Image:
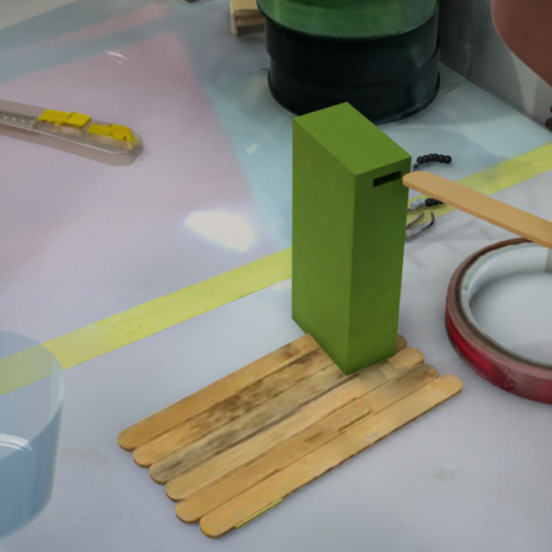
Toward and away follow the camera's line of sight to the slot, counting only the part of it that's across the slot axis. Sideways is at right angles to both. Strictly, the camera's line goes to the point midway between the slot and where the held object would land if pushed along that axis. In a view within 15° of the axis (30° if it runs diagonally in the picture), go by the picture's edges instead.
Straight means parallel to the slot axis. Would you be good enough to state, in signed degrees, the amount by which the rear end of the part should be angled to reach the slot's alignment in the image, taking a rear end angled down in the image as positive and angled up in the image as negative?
+12°
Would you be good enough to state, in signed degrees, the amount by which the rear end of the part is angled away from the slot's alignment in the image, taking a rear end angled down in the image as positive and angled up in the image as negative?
-12°
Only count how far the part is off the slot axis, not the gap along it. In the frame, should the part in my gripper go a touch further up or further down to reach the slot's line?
down
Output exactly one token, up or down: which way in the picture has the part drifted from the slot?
up
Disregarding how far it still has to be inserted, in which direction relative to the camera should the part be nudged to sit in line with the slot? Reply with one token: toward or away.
away
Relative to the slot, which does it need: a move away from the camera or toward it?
away
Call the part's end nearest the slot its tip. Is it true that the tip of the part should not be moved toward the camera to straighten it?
No
